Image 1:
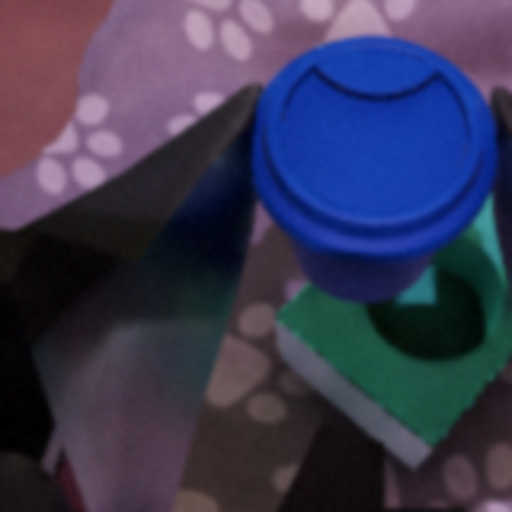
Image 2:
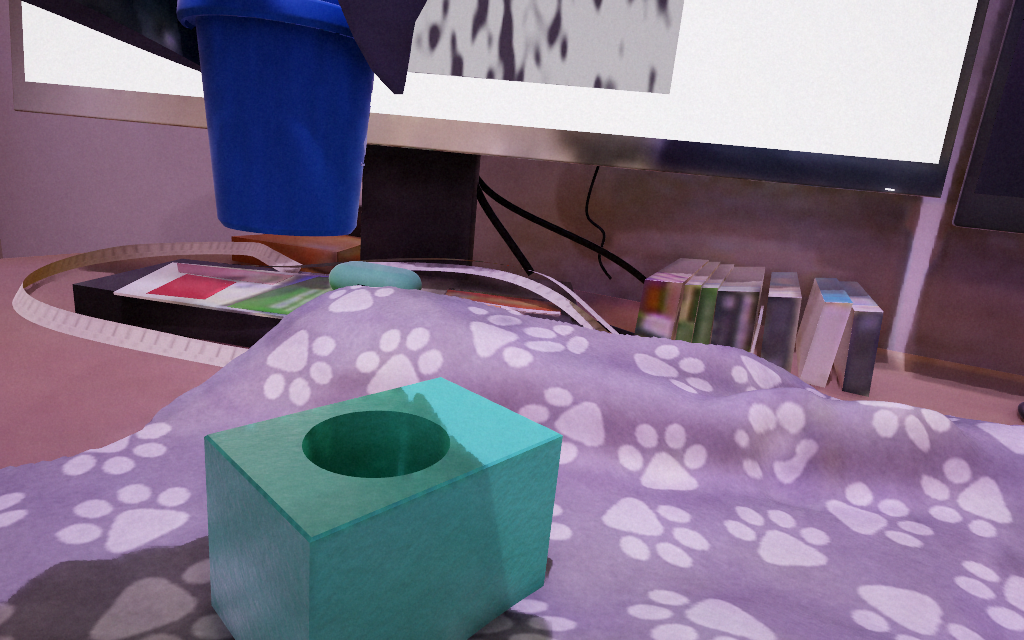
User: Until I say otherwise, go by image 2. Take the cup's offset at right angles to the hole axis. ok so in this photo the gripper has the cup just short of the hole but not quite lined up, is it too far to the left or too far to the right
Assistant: too far to the left
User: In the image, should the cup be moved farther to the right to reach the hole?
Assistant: Yes
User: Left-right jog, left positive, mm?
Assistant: -19.8 mm
